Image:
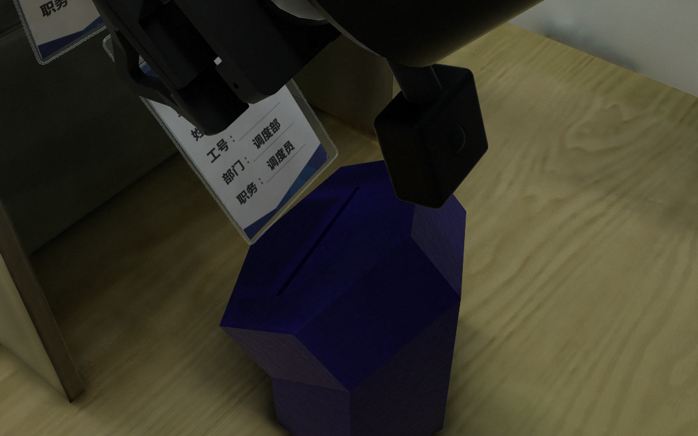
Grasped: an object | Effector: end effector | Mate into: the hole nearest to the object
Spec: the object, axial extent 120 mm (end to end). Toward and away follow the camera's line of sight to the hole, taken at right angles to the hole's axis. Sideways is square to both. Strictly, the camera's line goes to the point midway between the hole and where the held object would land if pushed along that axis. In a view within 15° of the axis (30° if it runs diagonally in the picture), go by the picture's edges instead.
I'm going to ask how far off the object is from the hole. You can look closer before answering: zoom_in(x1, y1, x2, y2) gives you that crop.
zoom_in(130, 60, 400, 330)
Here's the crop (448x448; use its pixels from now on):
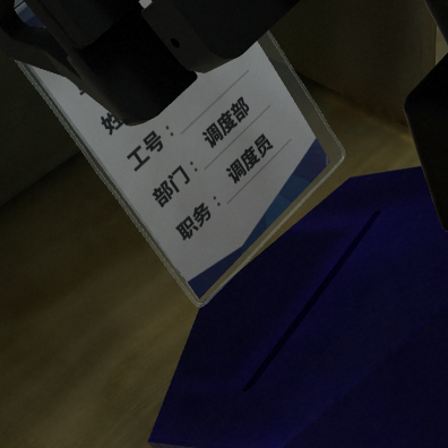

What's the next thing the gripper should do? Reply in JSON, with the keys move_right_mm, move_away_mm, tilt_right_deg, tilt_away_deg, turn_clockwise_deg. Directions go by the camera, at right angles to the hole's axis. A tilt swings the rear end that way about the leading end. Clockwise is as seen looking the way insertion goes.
{"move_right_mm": -4.7, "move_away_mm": 0.2, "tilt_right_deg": -7, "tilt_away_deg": 1, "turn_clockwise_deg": 0}
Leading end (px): [277, 231]
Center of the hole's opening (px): [315, 297]
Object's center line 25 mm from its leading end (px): [234, 168]
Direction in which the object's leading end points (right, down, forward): [0.49, 0.76, 0.43]
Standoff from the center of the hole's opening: 25 mm
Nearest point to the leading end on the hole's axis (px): [265, 241]
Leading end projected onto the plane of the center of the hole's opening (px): [326, 287]
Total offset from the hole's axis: 5 mm
